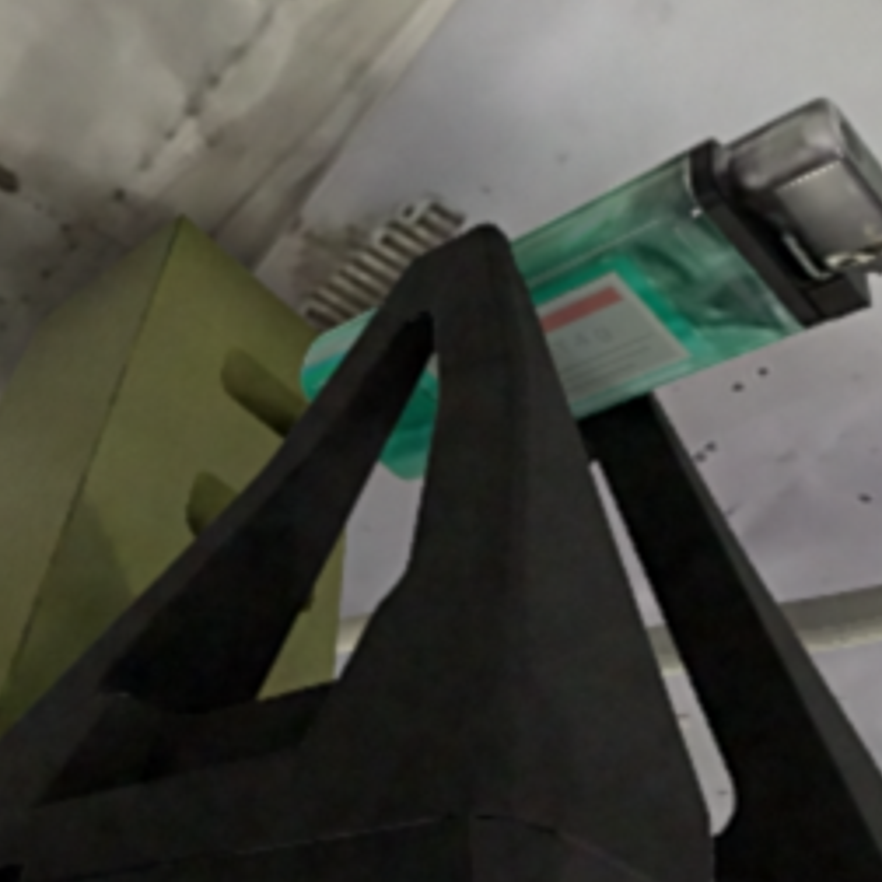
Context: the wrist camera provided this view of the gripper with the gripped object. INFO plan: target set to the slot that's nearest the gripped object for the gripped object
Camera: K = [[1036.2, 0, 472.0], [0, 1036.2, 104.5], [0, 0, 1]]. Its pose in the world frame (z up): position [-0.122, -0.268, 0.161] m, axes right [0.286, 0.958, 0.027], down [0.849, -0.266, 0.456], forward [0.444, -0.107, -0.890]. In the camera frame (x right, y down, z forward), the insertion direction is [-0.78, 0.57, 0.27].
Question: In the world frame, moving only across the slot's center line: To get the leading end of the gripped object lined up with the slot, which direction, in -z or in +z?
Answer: +z
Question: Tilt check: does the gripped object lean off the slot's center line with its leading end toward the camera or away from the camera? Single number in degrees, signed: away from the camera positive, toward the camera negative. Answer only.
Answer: 12.0
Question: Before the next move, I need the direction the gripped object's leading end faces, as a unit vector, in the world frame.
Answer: [0.38, -0.89, -0.24]
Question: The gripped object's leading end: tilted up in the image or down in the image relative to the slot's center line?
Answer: Up
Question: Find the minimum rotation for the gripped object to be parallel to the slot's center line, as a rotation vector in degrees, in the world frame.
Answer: [-13, -5, -1]
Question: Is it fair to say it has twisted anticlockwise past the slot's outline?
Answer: No
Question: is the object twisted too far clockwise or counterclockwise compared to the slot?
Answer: clockwise
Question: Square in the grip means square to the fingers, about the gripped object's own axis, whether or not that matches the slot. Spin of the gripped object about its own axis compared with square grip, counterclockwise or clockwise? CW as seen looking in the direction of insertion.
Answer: Clockwise
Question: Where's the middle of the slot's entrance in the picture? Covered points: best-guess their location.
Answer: (254, 541)
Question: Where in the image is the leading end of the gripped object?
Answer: (362, 411)
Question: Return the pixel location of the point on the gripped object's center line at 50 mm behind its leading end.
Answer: (652, 282)
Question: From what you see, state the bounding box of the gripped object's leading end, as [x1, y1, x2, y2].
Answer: [296, 340, 422, 482]
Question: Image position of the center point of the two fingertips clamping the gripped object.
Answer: (522, 300)
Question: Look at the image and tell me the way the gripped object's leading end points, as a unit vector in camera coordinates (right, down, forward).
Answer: [-0.75, 0.45, 0.48]
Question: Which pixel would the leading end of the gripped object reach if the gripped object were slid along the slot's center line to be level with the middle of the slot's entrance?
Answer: (232, 496)
